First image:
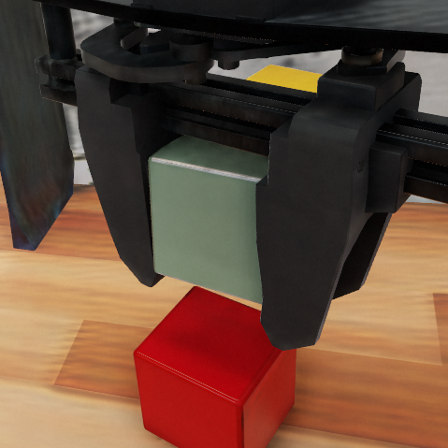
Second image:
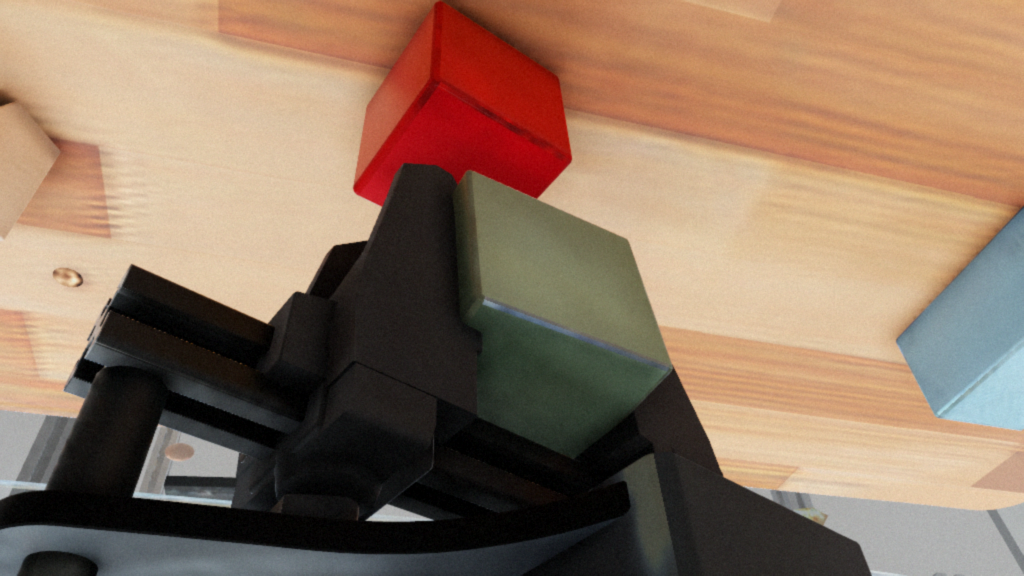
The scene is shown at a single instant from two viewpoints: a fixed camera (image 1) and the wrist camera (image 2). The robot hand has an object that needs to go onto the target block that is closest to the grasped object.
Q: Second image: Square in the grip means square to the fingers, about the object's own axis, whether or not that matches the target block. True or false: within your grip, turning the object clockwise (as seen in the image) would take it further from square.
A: False
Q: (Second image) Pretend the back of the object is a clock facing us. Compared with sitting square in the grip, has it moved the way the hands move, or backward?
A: It has moved backward, 9°.
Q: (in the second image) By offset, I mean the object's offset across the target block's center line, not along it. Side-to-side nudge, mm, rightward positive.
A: -7.1 mm
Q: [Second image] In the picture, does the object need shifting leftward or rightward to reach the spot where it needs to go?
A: It needs shifting leftward.
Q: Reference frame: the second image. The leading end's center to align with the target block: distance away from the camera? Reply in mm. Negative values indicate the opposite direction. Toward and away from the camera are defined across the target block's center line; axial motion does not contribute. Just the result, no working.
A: -0.2
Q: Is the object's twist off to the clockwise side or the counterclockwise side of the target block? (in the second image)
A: counterclockwise
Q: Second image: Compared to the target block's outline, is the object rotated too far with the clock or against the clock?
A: against
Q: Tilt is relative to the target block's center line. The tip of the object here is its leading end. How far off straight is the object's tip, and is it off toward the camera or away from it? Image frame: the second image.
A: 5°, away from the camera
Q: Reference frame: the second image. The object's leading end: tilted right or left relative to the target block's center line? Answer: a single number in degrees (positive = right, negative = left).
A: -3
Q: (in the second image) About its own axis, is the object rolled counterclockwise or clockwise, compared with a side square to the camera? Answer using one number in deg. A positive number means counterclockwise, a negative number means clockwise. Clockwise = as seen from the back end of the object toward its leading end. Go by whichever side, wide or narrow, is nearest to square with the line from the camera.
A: -35
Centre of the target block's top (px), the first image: (214, 336)
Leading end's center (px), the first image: (241, 257)
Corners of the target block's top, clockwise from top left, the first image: (193, 282), (299, 322), (240, 404), (129, 351)
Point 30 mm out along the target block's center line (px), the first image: (208, 239)
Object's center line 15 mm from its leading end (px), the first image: (243, 198)
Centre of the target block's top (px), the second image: (461, 178)
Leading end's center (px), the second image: (504, 271)
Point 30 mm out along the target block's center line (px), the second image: (460, 297)
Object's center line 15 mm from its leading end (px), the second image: (513, 336)
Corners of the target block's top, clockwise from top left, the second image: (433, 76), (576, 161), (484, 260), (349, 195)
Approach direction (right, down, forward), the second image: [-0.04, -0.71, 0.70]
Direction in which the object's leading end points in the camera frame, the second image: [-0.09, -0.65, 0.76]
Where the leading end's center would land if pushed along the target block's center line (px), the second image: (500, 178)
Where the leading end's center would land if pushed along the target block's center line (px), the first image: (244, 335)
